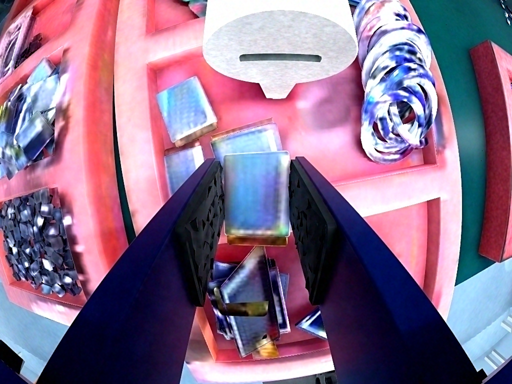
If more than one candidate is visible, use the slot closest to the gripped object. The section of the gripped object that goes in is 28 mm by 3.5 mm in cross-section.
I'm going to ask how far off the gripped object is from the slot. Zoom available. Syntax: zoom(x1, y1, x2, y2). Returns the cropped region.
zoom(150, 10, 430, 290)
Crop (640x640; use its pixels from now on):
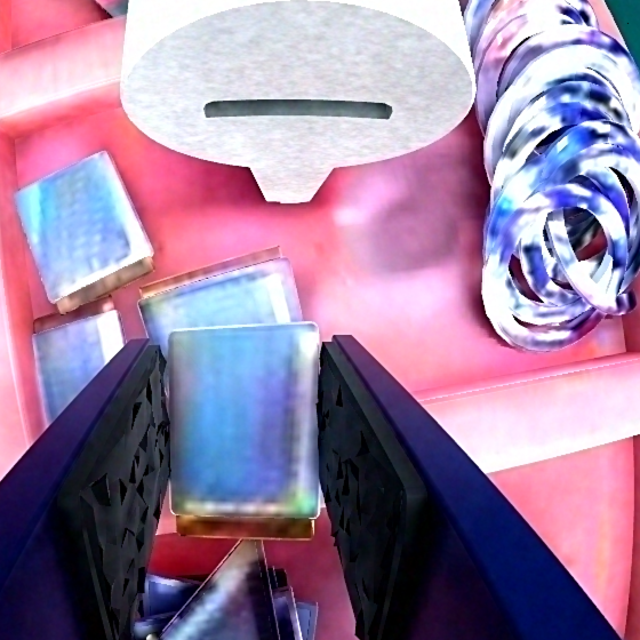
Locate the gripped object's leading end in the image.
[243, 322]
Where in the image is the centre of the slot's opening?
[299, 107]
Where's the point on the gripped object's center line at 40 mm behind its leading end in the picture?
[246, 536]
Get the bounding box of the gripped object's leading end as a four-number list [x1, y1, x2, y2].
[171, 320, 318, 324]
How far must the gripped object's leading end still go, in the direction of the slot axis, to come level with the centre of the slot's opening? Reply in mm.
33.4 mm
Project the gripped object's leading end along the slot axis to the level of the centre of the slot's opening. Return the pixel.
[242, 151]
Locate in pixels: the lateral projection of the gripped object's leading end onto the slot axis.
[305, 310]
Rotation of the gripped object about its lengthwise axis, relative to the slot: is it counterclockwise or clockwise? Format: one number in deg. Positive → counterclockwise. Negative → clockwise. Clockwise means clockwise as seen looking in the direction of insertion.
-1
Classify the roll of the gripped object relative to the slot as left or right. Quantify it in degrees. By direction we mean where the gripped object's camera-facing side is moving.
Right, 1 deg
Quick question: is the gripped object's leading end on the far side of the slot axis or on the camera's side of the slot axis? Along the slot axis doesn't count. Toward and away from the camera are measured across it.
Far side
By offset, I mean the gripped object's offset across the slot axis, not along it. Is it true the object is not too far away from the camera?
No
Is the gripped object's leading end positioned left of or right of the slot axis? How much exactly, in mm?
Left, 10.0 mm
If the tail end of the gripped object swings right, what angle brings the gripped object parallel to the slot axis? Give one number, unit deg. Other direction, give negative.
0
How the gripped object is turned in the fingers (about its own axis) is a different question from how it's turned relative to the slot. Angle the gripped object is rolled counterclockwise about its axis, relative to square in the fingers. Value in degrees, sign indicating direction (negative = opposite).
2
